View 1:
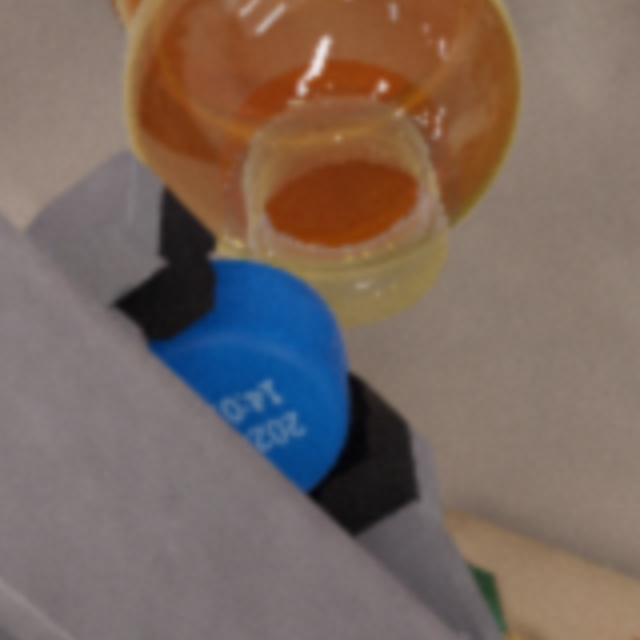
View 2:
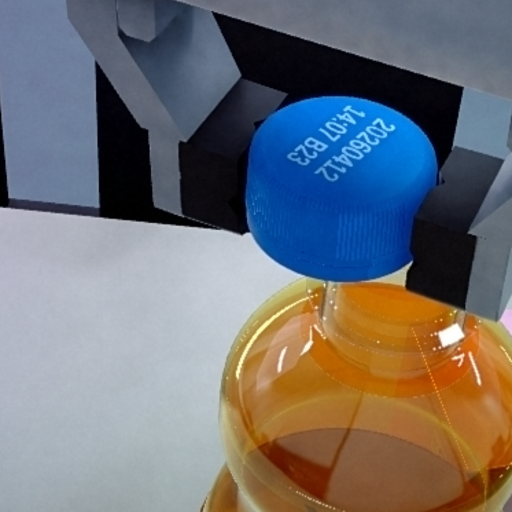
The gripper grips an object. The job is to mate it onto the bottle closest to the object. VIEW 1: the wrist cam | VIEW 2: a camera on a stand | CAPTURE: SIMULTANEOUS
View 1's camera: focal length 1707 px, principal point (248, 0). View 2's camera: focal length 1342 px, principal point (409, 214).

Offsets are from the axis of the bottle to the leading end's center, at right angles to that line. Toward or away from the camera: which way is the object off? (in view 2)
Toward the camera
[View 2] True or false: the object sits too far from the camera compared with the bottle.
False
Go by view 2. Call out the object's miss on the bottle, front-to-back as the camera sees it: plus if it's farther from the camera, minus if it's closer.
-13 mm
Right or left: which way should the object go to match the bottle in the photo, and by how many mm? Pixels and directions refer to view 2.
Right, 11 mm
